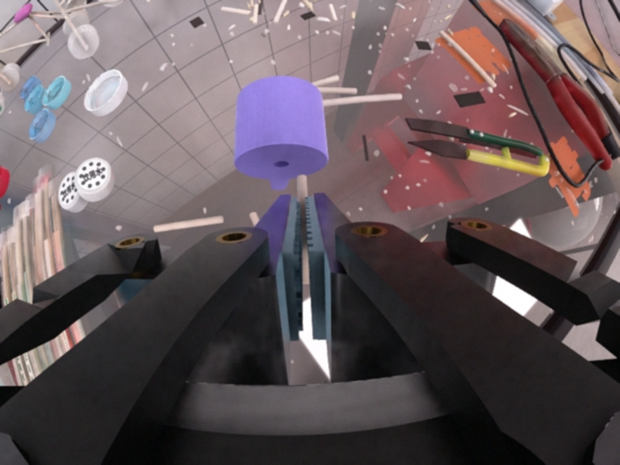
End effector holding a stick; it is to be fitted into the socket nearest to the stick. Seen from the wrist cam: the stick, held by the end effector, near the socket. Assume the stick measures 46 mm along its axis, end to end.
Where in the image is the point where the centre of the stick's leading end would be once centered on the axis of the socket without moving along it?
(281, 179)
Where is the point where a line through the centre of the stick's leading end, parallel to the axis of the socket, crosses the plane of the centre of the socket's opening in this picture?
(300, 160)
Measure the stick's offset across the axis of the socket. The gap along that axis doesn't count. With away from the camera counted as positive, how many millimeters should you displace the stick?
3 mm
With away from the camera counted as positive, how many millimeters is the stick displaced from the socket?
-3 mm
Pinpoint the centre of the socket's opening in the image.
(281, 164)
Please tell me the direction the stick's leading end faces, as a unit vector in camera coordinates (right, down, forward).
[-0.05, -0.99, 0.16]
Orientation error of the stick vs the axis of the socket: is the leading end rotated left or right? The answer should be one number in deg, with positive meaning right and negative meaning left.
1
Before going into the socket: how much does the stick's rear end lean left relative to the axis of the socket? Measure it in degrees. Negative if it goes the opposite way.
1
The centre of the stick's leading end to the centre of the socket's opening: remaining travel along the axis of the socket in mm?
7 mm
